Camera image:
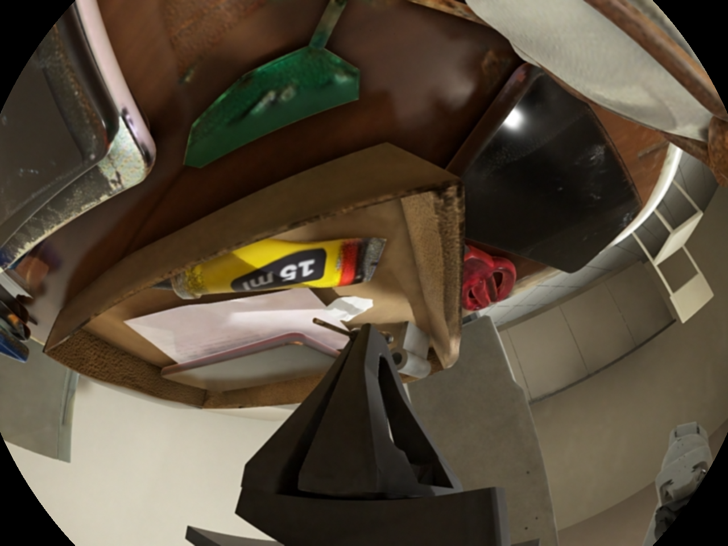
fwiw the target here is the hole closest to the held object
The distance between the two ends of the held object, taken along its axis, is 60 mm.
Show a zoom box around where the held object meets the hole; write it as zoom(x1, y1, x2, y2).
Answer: zoom(340, 310, 440, 410)
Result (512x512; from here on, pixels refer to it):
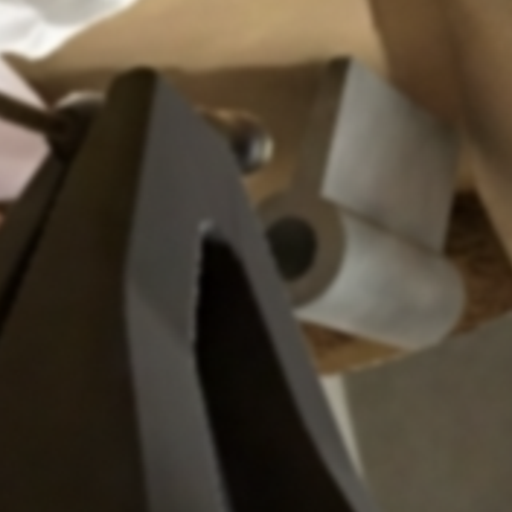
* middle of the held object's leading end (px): [244, 145]
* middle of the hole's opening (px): [288, 249]
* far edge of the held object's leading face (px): [217, 134]
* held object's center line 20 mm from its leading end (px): [150, 130]
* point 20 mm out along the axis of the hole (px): [205, 215]
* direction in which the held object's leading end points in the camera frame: [0.49, 0.27, 0.83]
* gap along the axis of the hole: 23 mm
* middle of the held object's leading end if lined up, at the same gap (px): [189, 209]
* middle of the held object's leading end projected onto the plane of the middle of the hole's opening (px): [337, 192]

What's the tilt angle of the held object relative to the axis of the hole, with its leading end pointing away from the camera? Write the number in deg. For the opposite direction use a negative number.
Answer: 7

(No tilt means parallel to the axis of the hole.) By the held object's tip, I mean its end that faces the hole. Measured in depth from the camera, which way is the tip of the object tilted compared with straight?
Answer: Away from the camera

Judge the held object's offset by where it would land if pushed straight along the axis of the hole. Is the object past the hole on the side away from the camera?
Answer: No

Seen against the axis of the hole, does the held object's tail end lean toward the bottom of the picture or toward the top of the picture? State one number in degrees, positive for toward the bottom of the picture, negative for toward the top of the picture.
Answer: 8

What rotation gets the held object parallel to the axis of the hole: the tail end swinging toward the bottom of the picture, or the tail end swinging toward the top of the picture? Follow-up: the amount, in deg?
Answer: up, 8°
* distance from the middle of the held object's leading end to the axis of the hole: 9 mm
